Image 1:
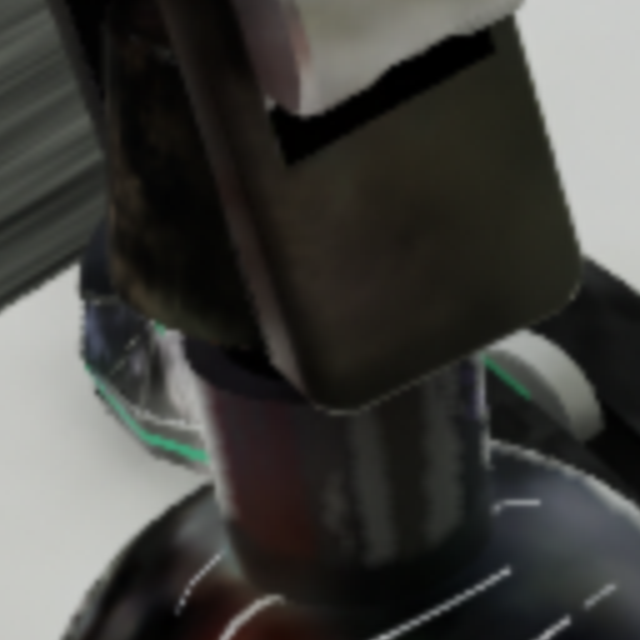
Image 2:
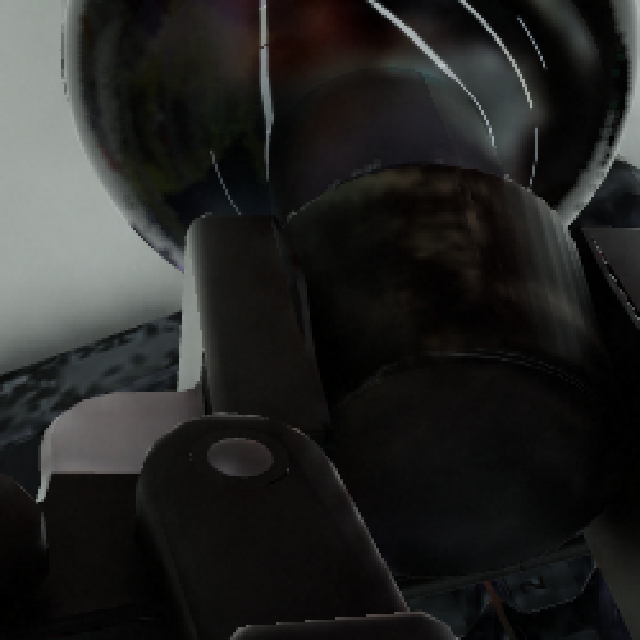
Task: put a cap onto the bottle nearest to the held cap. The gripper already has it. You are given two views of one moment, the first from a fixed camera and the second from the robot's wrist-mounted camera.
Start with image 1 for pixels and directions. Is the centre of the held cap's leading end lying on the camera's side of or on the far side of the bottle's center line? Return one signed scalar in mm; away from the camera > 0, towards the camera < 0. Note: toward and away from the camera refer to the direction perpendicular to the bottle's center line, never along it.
-1.5
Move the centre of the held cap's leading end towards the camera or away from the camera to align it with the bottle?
away
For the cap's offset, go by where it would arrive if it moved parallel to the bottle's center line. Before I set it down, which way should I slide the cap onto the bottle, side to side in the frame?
Right
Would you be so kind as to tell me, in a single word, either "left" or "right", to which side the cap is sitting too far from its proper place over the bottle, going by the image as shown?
left
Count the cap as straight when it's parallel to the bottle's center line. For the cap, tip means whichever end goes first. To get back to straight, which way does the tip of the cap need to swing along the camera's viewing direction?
Away from the camera
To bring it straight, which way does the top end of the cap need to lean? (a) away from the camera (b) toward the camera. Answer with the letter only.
b
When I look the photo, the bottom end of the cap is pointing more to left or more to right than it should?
left
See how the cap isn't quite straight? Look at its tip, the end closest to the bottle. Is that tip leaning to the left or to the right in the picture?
Left
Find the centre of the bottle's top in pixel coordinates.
(330, 324)
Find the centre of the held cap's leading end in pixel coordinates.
(293, 273)
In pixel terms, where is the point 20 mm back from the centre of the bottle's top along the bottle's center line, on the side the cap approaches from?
(294, 80)
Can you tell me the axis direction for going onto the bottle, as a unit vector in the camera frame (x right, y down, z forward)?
[0.09, 0.88, 0.47]
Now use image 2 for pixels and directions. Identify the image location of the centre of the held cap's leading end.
(414, 284)
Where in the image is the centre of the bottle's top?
(408, 272)
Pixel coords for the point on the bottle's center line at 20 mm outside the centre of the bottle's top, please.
(448, 421)
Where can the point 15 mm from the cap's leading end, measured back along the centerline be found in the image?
(442, 421)
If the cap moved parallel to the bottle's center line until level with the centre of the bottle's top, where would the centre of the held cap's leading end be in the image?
(404, 247)
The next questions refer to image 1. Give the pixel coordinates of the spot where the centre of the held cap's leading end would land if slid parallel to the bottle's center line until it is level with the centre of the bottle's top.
(303, 338)
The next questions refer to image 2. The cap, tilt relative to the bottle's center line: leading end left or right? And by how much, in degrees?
2° right
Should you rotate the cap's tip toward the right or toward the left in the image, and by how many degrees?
Toward the left, 2°
